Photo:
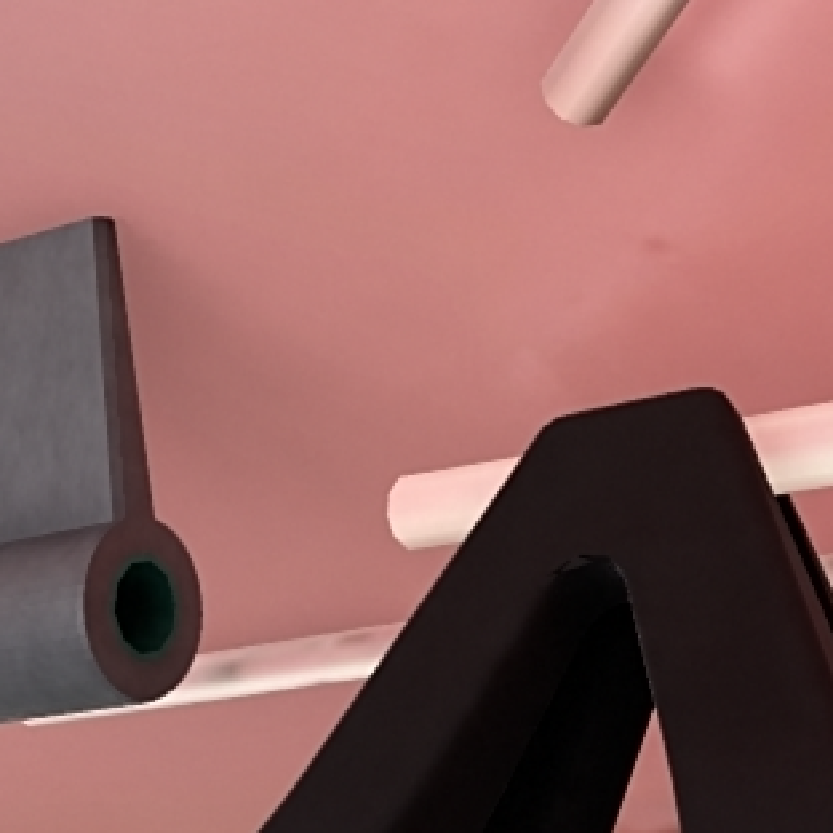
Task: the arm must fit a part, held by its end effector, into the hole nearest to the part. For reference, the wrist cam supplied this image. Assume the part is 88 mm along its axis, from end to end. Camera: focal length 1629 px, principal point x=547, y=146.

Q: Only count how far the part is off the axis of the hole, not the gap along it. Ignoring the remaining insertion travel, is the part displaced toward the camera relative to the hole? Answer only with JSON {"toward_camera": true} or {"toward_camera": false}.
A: {"toward_camera": false}
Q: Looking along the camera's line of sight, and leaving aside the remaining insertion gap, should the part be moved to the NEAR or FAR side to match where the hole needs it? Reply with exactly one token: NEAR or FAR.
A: NEAR
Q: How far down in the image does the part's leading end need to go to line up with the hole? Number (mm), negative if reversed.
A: 4
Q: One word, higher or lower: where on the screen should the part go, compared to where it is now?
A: lower
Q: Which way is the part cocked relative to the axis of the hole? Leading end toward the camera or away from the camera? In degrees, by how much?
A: Away, 2.0 deg
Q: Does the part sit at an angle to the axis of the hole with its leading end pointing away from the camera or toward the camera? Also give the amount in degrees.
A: Away, 2.0 deg
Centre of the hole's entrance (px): x=145, y=606
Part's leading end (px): x=405, y=513
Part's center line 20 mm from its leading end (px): x=636, y=475
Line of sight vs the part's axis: 57.3 deg
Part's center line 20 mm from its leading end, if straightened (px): x=639, y=471
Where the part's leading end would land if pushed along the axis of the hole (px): x=157, y=558
